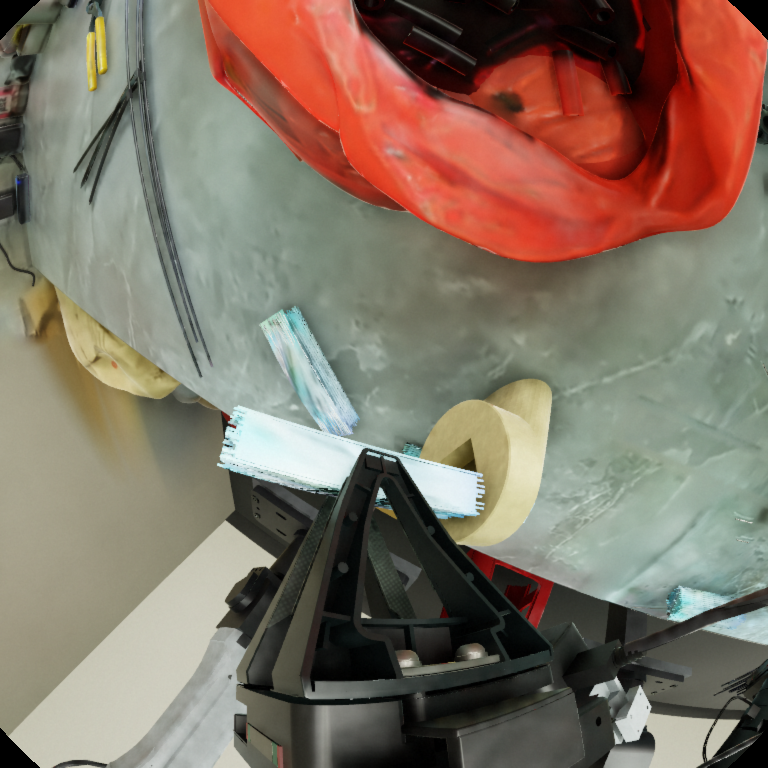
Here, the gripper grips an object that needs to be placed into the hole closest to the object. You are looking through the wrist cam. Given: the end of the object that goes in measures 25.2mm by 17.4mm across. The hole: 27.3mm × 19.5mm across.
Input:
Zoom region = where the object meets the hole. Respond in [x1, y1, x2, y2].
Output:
[220, 300, 590, 670]
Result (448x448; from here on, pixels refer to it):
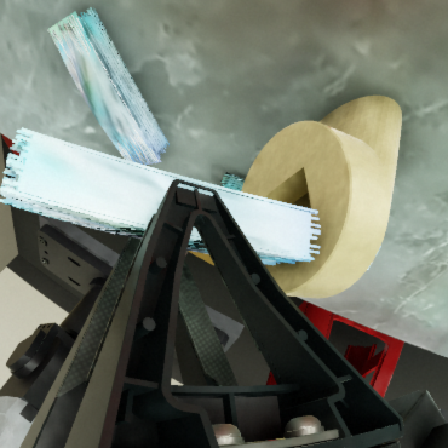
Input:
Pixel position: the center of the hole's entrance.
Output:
(284, 205)
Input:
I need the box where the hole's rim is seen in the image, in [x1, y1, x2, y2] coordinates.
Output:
[260, 166, 312, 242]
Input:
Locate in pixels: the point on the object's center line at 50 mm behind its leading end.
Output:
(167, 212)
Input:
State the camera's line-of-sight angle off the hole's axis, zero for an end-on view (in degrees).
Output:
53°
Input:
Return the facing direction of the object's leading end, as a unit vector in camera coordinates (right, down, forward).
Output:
[0.87, 0.32, 0.38]
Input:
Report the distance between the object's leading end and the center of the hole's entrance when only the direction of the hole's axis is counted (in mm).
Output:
1 mm
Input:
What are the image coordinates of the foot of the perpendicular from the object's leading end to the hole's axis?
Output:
(281, 204)
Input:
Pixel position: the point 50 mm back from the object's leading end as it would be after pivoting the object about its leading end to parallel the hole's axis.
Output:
(168, 210)
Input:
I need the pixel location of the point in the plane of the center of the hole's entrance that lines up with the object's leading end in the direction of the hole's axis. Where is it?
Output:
(298, 240)
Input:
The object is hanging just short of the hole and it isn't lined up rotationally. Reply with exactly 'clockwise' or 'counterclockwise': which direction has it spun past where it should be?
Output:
clockwise
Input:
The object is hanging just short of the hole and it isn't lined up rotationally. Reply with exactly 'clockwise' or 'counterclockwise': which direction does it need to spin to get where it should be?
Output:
counterclockwise
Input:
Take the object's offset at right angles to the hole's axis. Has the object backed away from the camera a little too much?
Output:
No
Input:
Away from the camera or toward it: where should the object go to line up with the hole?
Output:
Away from it
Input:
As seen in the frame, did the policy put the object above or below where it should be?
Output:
Below
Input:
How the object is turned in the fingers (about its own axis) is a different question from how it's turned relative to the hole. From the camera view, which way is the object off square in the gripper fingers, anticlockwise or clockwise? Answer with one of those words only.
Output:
clockwise
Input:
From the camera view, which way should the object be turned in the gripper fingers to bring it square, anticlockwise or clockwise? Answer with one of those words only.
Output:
anticlockwise
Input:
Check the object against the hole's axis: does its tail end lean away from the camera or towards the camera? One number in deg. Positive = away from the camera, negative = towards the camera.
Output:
0
